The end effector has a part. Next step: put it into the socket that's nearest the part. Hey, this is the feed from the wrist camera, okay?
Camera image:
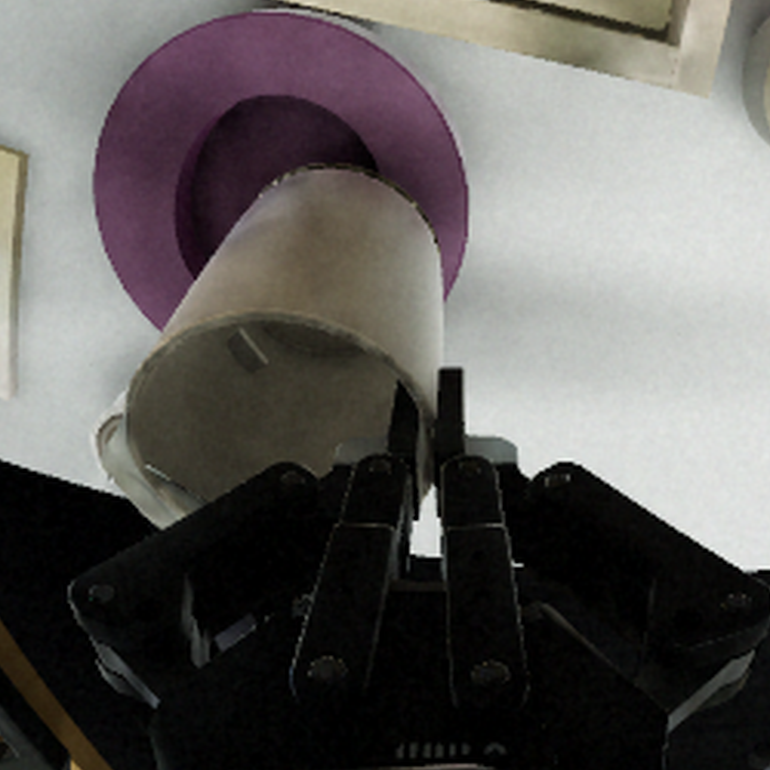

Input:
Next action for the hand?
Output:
Swing the part's rear end 5° up in the image, pivoting on its leading end. Shift the part 22.6 mm left and 19.9 mm up in the image. Then push it straight in.
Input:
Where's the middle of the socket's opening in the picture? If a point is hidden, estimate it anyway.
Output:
(270, 210)
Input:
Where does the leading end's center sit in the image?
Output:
(329, 269)
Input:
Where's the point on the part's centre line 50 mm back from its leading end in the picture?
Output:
(304, 339)
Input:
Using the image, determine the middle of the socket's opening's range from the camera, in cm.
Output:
29.5 cm
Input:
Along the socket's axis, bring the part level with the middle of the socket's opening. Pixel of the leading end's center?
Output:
(332, 264)
